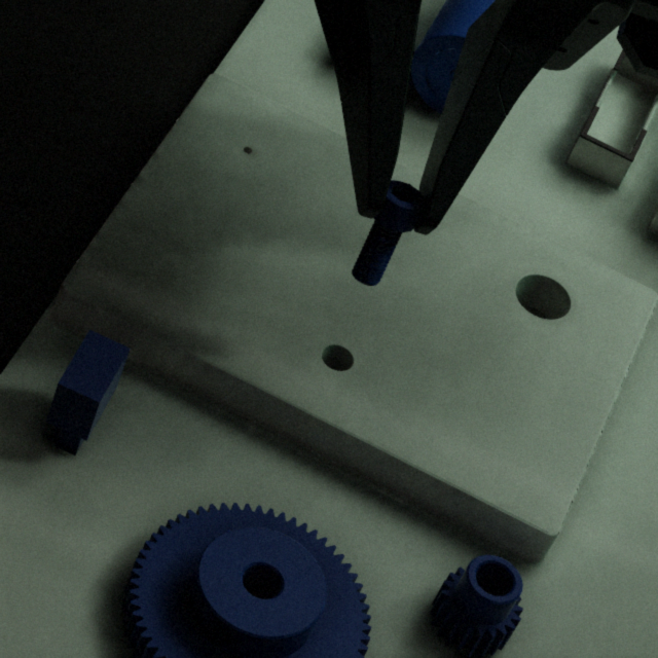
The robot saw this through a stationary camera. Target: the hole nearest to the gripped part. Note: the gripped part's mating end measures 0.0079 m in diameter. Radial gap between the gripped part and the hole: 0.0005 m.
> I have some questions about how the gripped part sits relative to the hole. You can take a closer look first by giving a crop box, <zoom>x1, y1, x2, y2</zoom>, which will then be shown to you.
<zoom>220, 200, 490, 470</zoom>
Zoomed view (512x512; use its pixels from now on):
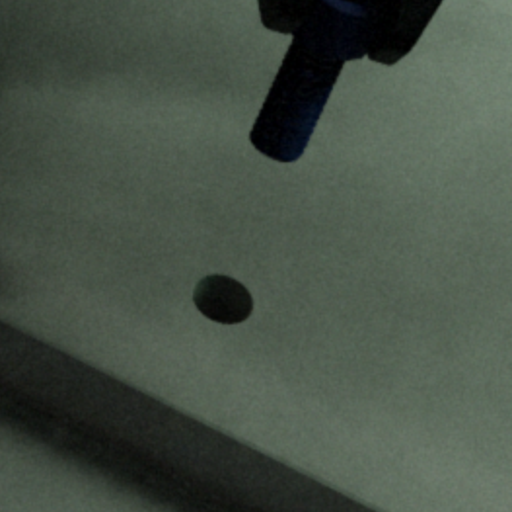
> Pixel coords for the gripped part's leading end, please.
(275, 146)
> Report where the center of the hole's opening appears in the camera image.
(222, 298)
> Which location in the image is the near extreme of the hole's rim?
(213, 319)
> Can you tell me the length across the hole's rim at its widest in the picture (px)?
62
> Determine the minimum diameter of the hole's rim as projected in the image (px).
45
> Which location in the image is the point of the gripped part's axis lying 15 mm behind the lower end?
(313, 61)
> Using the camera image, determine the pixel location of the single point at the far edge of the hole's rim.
(231, 277)
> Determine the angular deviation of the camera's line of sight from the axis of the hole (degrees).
43
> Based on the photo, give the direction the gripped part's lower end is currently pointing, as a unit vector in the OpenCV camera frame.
[-0.34, 0.76, 0.56]
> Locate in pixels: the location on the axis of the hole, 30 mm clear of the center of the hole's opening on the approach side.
(281, 164)
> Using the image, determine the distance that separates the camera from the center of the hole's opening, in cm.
65.5 cm
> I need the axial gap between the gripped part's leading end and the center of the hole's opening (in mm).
34.9
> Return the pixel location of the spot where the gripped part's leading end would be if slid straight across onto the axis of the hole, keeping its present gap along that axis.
(291, 142)
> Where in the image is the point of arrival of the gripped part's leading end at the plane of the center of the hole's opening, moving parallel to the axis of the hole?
(206, 302)
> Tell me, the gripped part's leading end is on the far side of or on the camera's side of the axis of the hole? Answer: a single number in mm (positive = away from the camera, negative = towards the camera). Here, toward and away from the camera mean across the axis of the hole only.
-2.0
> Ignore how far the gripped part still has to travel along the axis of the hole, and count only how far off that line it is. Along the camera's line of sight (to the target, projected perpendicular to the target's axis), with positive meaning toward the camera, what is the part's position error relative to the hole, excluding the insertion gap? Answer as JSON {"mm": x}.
{"mm": 2.0}
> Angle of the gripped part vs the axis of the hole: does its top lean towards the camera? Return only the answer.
No
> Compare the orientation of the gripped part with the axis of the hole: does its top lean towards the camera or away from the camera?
Away
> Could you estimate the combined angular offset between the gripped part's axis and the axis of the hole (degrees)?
13
